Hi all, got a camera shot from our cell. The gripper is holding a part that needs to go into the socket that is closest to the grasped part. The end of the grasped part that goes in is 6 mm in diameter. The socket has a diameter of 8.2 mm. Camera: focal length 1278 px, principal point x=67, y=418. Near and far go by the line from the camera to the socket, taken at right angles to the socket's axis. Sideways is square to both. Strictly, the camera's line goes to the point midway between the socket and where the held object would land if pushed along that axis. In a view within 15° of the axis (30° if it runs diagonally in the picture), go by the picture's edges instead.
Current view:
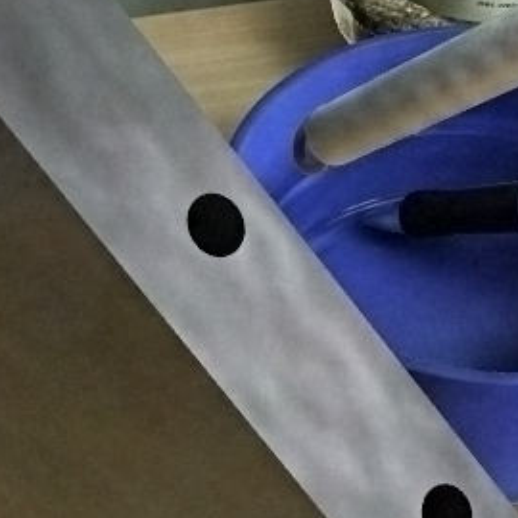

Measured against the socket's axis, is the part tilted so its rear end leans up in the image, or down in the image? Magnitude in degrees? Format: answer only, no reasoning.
down, 4°
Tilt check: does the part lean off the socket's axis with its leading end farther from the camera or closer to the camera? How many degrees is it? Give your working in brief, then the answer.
If it were straight, the part would be seen about 39° from end-on
It's seen about 43° from end-on
Its rear end leans 43 - 39 = 4° farther from the camera, so its leading end points closer to the camera
=> closer, 4°
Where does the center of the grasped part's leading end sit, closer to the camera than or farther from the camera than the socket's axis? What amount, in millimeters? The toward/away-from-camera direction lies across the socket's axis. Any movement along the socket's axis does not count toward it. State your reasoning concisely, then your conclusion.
Leading end at x=294, y=153, socket at x=216, y=225
Gap along the axis ≈ 29.3 mm
Pushed straight in, it lands at x=161, y=235
Its miss has a component of 52.7 px closer to the camera
Scale that way ≈ 6.96 px/mm
Offset = 52.7 / 6.96 = 7.6 mm
=> closer, 7.6 mm
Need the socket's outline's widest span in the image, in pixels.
66 px
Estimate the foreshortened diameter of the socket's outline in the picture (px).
55 px
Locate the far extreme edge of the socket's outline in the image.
x=240, y=210
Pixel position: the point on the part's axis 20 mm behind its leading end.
x=442, y=82
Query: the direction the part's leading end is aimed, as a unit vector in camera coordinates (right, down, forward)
[-0.48, 0.13, 0.87]
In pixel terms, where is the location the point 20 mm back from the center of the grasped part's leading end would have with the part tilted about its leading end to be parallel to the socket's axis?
x=423, y=74
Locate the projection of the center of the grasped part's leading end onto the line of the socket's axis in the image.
x=357, y=142
